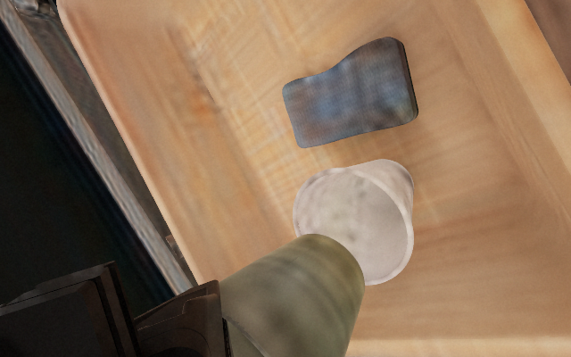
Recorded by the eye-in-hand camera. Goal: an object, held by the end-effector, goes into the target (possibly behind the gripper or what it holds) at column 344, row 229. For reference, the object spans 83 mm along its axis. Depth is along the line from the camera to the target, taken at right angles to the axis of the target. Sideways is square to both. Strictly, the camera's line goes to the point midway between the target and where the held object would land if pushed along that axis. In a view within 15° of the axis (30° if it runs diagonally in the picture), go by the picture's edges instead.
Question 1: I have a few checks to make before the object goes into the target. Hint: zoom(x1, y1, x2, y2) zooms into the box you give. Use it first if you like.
zoom(200, 17, 540, 357)
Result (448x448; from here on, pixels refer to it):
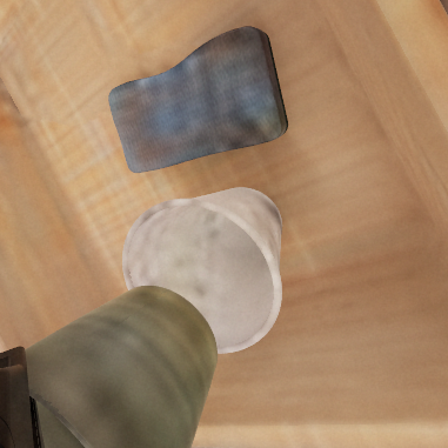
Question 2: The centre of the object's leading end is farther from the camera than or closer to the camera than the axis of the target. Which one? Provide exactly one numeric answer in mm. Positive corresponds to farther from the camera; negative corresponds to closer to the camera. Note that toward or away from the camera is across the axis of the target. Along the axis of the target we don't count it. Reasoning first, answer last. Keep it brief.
Leading end at [165, 332], target at [191, 280]
Gap along the axis ≈ 27.3 mm
Pushed straight in, it lands at [188, 305]
Its miss has a component of 21.4 px farther from the camera
Scale that way ≈ 1.5 px/mm
Offset = 21.4 / 1.5 = 14.3 mm
Answer: 14.3
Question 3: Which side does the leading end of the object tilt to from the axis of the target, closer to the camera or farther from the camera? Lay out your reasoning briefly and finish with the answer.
If it were straight, the object would be seen about 43° from end-on
It's seen about 47° from end-on
Its tail end leans 47 - 43 = 4° farther from the camera, so its leading end points closer to the camera
Answer: Closer
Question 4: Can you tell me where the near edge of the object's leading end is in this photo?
[193, 302]
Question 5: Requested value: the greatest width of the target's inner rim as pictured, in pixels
161
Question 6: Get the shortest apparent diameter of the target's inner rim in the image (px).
128
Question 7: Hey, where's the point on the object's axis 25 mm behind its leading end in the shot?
[138, 365]
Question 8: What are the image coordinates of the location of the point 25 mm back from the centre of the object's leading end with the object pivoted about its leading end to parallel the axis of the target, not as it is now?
[140, 363]
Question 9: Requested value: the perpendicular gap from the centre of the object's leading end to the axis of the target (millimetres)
16.2
